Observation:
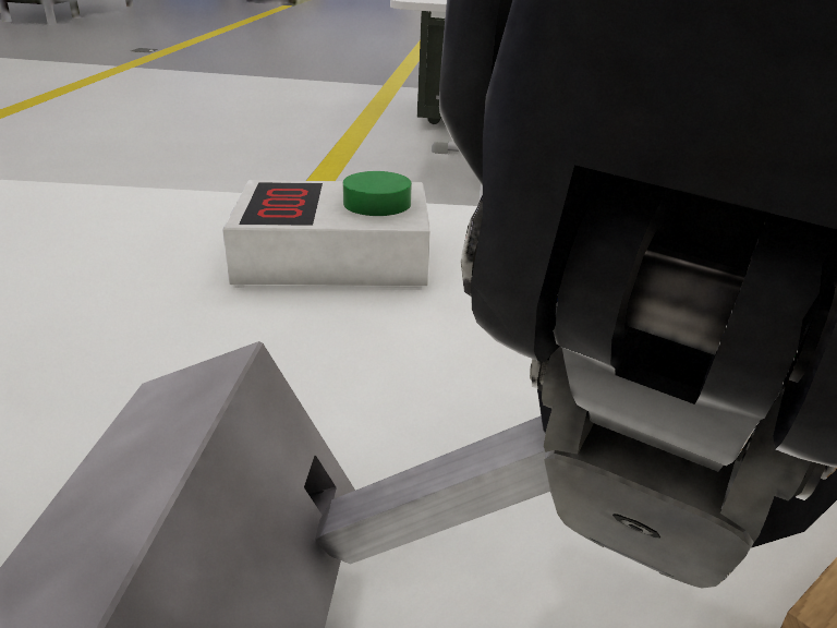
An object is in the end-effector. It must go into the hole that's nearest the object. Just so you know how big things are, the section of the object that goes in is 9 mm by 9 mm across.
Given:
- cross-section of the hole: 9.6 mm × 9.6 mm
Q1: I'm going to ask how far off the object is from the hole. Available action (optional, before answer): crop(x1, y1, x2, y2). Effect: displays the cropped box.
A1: crop(230, 368, 490, 628)
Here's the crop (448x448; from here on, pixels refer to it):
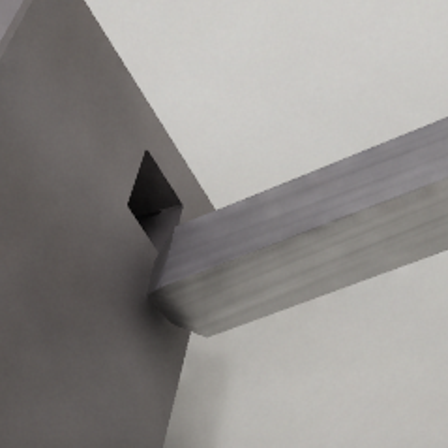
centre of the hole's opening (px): [156, 205]
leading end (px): [162, 292]
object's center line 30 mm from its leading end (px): [397, 202]
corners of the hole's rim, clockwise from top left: [146, 147], [183, 205], [166, 265], [126, 205]
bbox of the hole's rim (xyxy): [126, 147, 183, 265]
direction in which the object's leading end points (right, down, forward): [-0.86, 0.41, 0.31]
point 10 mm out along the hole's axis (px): [232, 184]
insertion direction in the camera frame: [-0.91, 0.32, 0.28]

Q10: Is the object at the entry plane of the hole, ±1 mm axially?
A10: yes
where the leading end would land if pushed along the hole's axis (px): [158, 293]
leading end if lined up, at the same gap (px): [160, 204]

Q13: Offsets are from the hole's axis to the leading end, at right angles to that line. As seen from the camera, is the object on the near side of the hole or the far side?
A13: near

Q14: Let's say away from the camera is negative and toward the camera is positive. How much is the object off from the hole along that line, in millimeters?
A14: +4.0 mm

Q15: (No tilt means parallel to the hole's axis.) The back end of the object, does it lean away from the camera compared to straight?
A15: No

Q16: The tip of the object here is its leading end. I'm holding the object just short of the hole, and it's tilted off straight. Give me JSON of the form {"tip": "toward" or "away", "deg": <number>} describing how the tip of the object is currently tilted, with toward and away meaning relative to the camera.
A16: {"tip": "away", "deg": 3}

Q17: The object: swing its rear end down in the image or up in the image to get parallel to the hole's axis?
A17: down
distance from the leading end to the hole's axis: 10.3 mm
